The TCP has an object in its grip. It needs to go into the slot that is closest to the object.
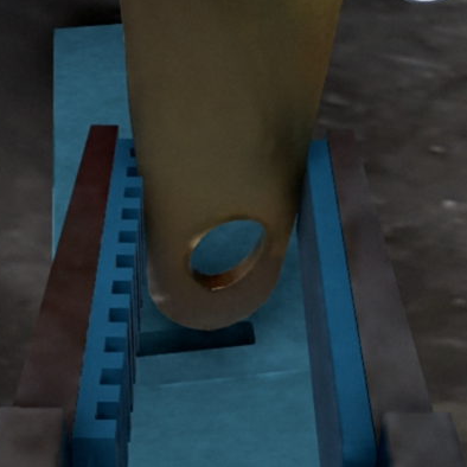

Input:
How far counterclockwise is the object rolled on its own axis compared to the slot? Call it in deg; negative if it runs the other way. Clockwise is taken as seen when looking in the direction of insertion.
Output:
1
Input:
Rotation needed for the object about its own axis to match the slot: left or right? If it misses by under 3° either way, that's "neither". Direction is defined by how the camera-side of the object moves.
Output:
neither
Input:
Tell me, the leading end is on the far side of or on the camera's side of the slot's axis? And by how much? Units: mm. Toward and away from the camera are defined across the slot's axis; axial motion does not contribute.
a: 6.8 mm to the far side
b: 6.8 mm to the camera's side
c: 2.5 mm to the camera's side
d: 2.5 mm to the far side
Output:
c
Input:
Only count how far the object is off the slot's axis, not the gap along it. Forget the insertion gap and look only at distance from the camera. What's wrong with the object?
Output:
Too close to the camera.
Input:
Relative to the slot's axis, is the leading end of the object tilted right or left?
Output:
Left
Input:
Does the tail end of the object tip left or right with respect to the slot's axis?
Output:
Right
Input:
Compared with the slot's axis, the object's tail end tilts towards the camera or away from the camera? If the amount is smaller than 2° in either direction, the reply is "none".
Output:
none
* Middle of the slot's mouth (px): (190, 339)
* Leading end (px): (210, 323)
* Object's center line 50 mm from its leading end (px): (221, 67)
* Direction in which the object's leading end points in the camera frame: [-0.04, 0.74, 0.67]
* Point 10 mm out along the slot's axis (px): (188, 300)
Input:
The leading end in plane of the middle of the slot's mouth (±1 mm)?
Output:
No
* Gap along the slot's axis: 7.7 mm
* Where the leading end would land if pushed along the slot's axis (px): (211, 352)
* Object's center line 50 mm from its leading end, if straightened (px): (206, 66)
